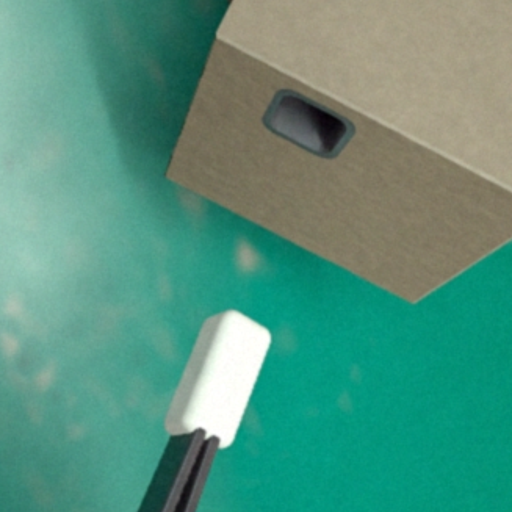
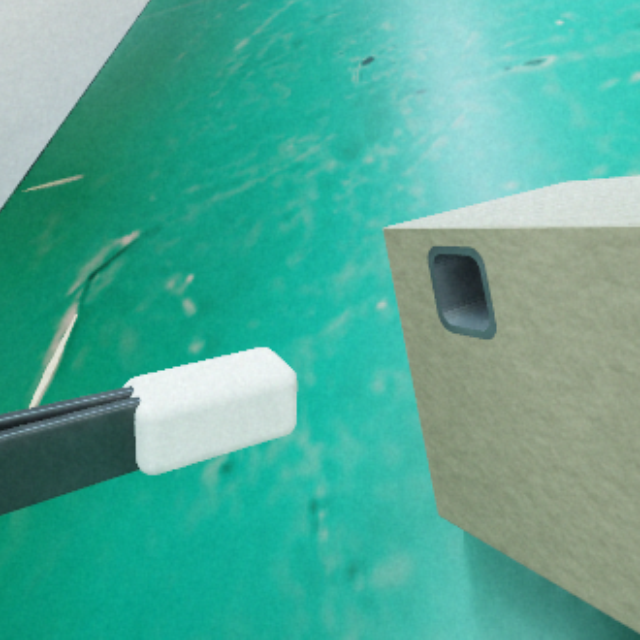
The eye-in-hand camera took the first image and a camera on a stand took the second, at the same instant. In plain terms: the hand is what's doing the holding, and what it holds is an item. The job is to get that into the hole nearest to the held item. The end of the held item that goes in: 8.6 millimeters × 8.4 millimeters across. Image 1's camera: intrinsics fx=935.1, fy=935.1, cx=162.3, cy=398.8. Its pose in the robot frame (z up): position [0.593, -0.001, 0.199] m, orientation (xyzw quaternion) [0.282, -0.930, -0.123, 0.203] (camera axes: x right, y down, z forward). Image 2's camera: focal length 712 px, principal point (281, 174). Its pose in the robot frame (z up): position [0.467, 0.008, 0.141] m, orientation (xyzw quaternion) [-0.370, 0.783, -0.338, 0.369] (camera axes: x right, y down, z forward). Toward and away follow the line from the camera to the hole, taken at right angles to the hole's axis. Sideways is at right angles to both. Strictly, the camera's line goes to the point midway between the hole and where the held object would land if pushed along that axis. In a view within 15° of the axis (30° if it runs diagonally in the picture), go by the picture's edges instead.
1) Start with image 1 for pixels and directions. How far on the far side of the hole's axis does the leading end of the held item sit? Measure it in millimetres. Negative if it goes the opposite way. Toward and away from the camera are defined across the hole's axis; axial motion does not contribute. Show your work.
Image 1: leading end at (240, 322), hole at (307, 125)
Image 2: leading end at (284, 387), hole at (460, 291)
Let g be the gap along the axis, d the offset away from image 1's camera, and s the offset to the right in image 1
s ≈ 3.5 mm
In image 1 it looks 28.5 mm out along the axis: 0.86 g + 0.51 d - 0.01 s = 28.5
In image 2 it looks 4.6 mm across the axis (down is positive): 0.99 d + 0.17 s = 4.6
Solving: g = 30.8 mm, d = 4.0 mm
Answer: +4.0

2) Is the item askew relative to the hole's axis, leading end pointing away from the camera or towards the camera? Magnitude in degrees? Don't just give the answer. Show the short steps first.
If it were straight, the item would be seen about 71° from end-on
It's seen about 68° from end-on
Its rear end leans 71 - 68 = 3° towards the camera, so its leading end points away from the camera
Answer: away, 3°

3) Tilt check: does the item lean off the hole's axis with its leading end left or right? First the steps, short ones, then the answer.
Leading end at (240, 322)
20 mm back along its center line: (191, 447)
If it were straight, that would be at (182, 445)
The difference has a component of 8.6 px right
At about 7.17 px/mm, that's 8.6 / 7.17 = 1.2 mm
Its rear end leans asin(1.2 / 20) = 3° that way, so its leading end points left
Answer: left

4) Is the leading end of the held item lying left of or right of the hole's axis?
right

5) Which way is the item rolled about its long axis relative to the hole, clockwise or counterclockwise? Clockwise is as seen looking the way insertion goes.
clockwise

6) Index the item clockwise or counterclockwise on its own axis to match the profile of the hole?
counterclockwise
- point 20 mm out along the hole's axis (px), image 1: (252, 239)
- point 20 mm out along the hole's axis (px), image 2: (340, 328)
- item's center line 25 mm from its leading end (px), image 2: (72, 444)
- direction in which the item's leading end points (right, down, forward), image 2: [0.88, -0.10, 0.47]
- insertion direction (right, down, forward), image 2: [0.89, -0.18, 0.42]
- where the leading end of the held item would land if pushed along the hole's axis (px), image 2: (483, 319)
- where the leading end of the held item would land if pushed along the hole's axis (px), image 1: (322, 148)

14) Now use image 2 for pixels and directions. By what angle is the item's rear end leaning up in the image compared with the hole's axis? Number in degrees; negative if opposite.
+3
